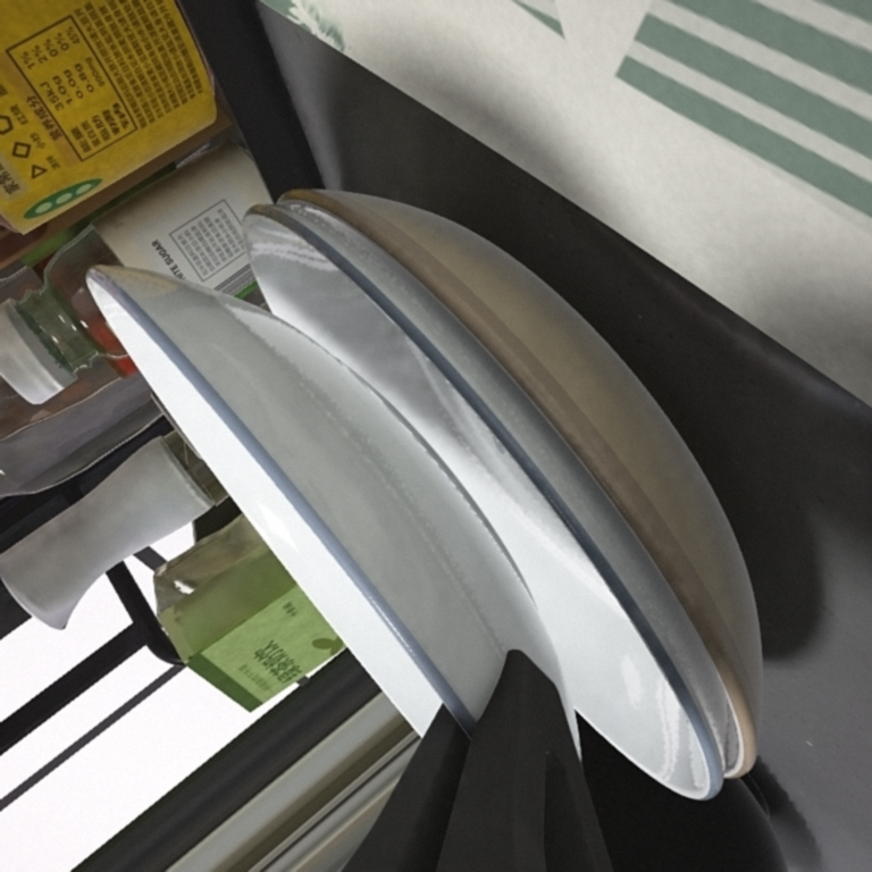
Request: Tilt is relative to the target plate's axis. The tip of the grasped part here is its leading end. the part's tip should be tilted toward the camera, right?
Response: yes

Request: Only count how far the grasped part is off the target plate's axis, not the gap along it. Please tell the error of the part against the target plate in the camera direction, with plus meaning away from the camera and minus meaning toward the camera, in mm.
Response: -33 mm

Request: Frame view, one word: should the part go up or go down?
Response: down

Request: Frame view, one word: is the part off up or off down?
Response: up
